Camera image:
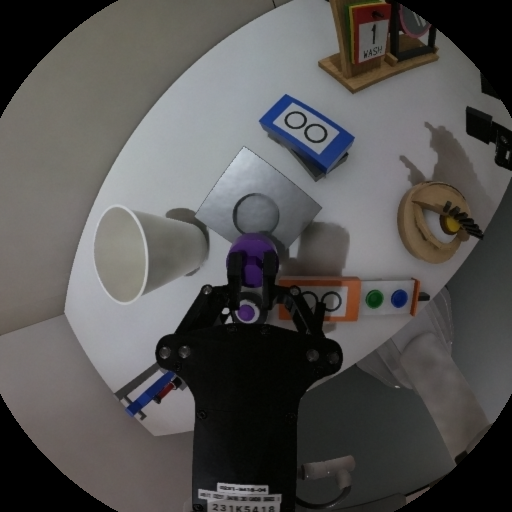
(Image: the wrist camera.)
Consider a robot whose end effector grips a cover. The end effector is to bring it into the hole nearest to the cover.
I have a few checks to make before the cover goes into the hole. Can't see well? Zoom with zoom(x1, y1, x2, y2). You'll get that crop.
zoom(180, 170, 330, 320)
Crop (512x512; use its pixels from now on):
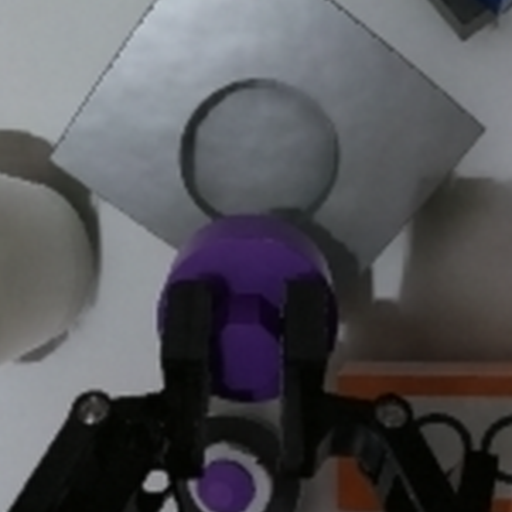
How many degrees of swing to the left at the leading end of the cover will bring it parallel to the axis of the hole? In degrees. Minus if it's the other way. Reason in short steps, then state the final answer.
Leading end at (249, 292)
30 mm back along its center line: (245, 351)
If it were straight, that would be at (244, 352)
The difference has a component of 0.6 px to the right
At about 5.23 px/mm, that's 0.6 / 5.23 = 0.1 mm
Its tail end leans asin(0.1 / 30) = 0° that way
Answer: 0
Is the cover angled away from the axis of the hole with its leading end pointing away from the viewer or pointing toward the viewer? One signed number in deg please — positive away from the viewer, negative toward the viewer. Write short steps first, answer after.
Leading end at (249, 292)
30 mm back along its center line: (245, 351)
If it were straight, that would be at (244, 352)
The difference has a component of 1.4 px toward the viewer
At about 4.63 px/mm, that's 1.4 / 4.63 = 0.3 mm
Its tail end leans asin(0.3 / 30) = 1° that way, so its leading end points away from the viewer
Answer: 1
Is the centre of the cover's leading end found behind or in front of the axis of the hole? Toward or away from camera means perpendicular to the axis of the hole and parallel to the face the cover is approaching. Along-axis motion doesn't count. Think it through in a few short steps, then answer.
Leading end at (249, 292), hole at (259, 158)
Gap along the axis ≈ 26.0 mm
Pushed straight in, it lands at (252, 254)
Its miss has a component of 96.7 px away from the viewer
Scale that way ≈ 3.69 px/mm
Offset = 96.7 / 3.69 = 26.2 mm
Answer: Behind
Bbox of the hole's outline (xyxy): [179, 78, 339, 234]
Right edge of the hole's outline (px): (339, 165)
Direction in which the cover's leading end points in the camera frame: [0.01, -0.38, 0.93]
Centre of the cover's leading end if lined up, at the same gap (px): (257, 181)
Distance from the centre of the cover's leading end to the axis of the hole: 26.2 mm
